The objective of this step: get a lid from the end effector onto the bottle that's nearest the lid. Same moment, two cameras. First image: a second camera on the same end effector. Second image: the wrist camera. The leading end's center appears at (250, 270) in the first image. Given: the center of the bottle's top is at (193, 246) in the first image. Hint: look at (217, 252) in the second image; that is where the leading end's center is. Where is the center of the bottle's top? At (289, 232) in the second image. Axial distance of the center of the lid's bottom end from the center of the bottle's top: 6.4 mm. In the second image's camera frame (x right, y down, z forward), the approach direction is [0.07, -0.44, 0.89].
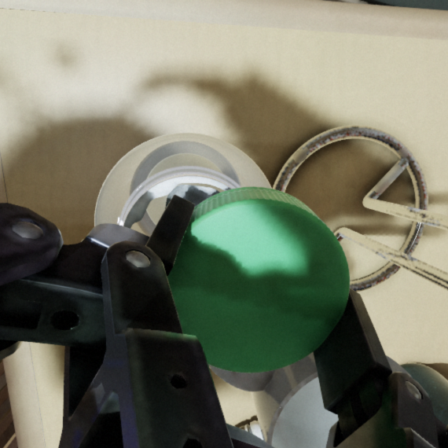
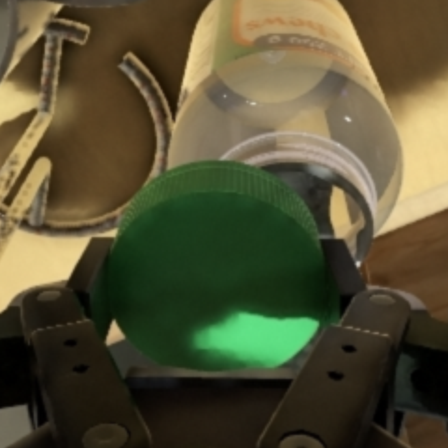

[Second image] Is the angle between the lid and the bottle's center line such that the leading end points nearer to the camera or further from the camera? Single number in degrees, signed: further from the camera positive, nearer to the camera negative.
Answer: 7.0

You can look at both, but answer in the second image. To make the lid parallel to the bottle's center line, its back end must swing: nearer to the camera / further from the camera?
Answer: further

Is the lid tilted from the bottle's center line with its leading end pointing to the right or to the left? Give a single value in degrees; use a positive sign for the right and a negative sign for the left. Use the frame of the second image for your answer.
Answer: -1.4

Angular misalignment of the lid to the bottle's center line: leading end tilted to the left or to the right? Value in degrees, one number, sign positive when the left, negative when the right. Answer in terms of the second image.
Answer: 1.4

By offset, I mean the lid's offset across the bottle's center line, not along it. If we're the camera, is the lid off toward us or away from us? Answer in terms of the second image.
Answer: away from us

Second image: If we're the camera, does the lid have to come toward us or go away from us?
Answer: toward us

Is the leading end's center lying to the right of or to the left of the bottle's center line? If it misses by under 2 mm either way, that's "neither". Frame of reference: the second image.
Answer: left

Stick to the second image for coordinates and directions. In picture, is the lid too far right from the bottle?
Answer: No
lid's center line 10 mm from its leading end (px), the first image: (253, 282)
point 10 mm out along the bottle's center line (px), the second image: (291, 254)
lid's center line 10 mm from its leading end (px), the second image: (216, 272)
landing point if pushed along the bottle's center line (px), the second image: (218, 238)
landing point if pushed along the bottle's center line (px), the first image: (247, 264)

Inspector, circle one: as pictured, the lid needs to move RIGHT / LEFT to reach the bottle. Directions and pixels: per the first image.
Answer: Left

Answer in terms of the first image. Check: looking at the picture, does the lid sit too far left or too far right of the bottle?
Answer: Too far right
